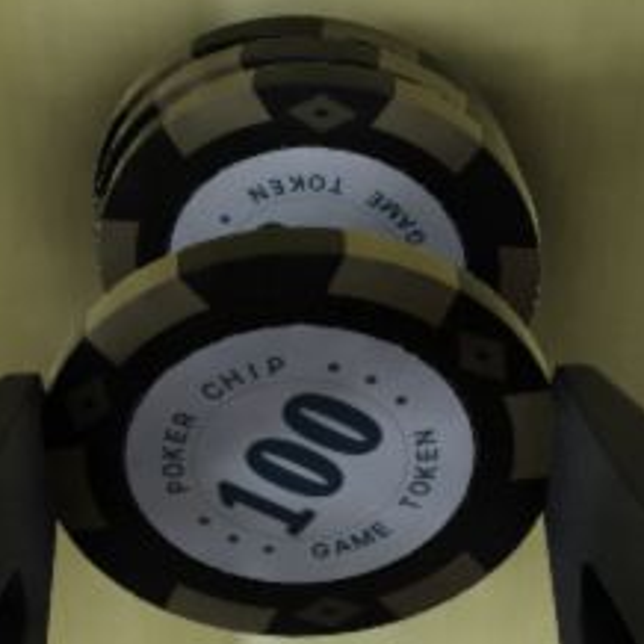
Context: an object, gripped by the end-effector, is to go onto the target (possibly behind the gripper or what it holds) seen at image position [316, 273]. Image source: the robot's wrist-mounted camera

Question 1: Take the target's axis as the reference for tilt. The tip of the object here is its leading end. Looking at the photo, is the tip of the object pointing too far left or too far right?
It's pointing too far left.

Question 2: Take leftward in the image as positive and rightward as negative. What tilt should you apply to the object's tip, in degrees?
-6°

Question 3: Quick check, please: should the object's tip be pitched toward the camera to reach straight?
Yes

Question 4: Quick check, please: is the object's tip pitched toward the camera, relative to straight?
No

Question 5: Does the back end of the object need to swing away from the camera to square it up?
Yes
